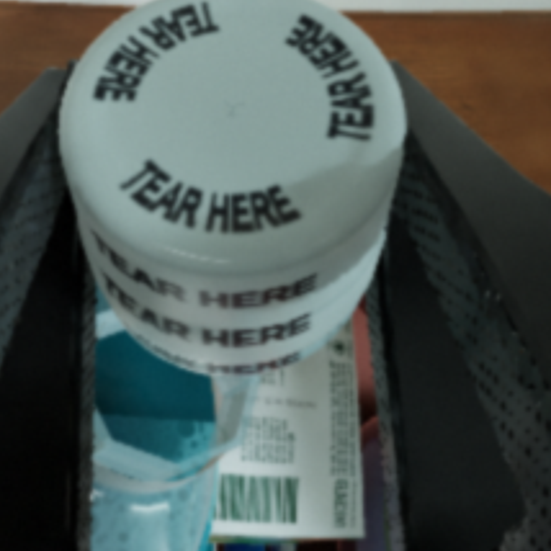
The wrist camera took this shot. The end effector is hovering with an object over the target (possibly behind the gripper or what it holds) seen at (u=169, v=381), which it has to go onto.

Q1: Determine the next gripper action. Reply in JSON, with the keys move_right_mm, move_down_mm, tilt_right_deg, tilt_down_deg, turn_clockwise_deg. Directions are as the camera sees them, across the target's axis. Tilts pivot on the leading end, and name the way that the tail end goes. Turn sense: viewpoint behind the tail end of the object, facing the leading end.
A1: {"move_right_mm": -0.3, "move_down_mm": 10.3, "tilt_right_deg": 22, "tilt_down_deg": -1, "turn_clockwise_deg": 0}
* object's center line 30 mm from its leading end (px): (232, 121)
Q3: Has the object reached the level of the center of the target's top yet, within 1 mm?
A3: no
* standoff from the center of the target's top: 22.7 mm
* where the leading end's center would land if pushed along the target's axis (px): (173, 313)
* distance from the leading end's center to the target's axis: 10.3 mm
